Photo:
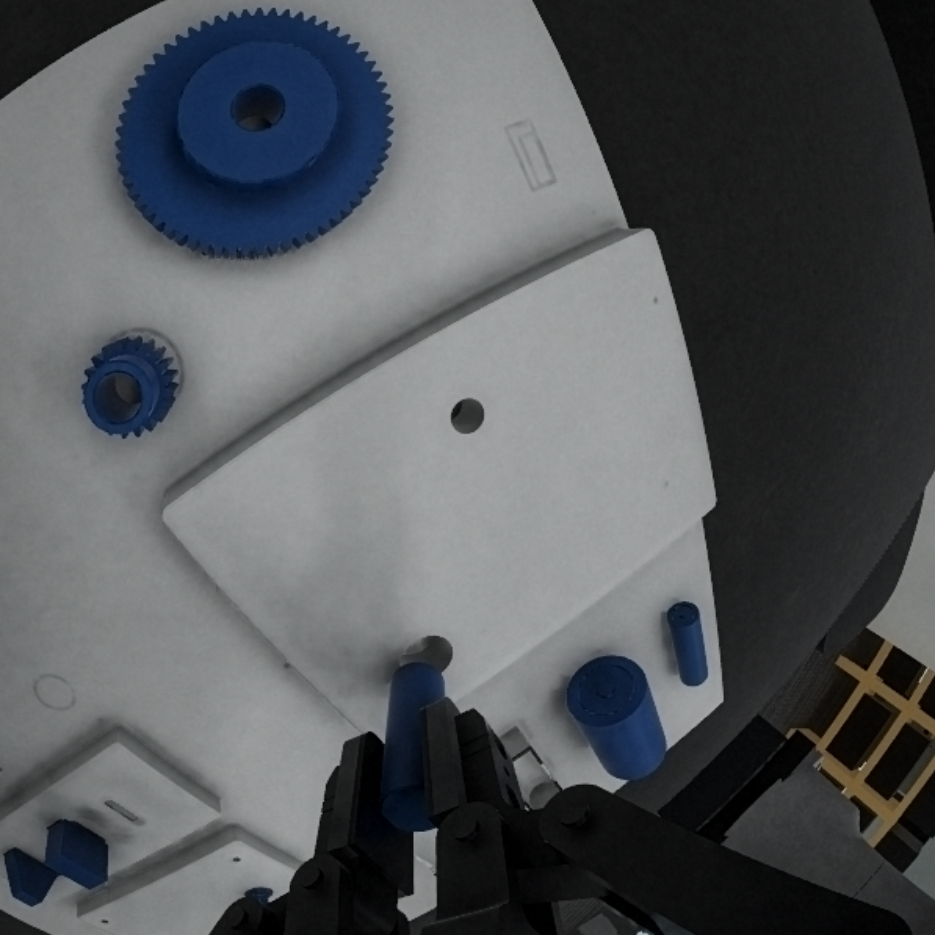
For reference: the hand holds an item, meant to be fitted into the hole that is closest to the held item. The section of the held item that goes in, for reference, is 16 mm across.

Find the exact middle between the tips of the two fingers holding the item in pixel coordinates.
(416, 762)
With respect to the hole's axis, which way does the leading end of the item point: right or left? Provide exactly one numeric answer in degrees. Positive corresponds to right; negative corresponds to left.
16
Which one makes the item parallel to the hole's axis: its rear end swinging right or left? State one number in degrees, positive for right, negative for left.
16
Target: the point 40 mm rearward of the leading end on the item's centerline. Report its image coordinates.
(416, 779)
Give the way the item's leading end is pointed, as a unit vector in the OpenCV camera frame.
[-0.07, -0.30, 0.95]
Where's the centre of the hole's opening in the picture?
(427, 659)
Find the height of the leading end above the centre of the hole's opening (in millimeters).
6 mm
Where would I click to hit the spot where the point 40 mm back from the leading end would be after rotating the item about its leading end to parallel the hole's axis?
(474, 783)
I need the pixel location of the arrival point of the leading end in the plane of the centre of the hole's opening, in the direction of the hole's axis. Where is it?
(411, 671)
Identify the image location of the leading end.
(417, 683)
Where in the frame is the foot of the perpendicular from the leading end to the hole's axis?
(434, 670)
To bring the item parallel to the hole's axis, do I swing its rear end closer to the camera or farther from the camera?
Farther
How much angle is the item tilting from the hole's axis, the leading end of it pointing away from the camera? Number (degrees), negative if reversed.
14
